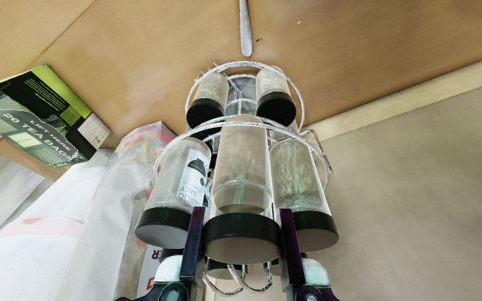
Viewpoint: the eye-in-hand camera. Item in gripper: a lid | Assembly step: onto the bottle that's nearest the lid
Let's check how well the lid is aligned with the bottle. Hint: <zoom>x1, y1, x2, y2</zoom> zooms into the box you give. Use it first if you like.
<zoom>190, 140, 310, 260</zoom>
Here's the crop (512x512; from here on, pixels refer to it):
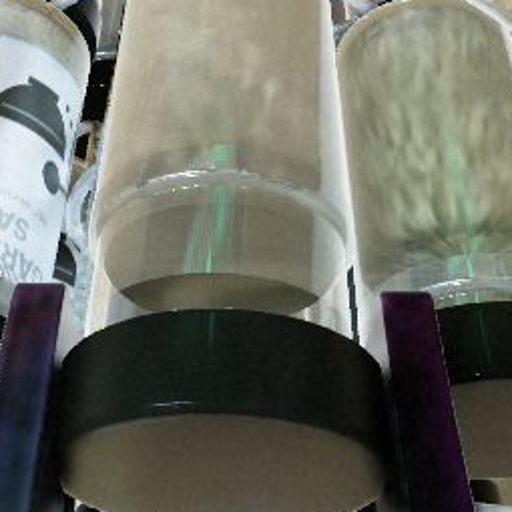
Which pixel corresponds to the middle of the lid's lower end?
[221, 386]
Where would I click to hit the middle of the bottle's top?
[220, 270]
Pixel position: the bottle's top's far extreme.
[218, 327]
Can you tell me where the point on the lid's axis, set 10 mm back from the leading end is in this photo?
[219, 461]
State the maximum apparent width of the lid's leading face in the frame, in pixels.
326 px
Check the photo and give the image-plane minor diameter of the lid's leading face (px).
139 px
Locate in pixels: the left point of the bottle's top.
[102, 267]
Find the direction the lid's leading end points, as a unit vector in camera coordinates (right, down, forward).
[0.03, -0.70, 0.71]
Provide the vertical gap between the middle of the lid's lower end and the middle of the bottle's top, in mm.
19 mm
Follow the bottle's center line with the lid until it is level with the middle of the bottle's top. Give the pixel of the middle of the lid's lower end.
[224, 263]
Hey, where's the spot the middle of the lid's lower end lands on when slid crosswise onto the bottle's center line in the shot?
[216, 392]
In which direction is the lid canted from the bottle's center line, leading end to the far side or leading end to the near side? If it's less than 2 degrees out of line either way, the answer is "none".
none
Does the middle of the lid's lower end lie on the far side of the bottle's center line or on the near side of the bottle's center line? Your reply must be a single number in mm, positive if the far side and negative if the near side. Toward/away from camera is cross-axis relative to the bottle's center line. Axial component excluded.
-2
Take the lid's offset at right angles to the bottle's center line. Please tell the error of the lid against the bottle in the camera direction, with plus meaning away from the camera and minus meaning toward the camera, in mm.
-2 mm
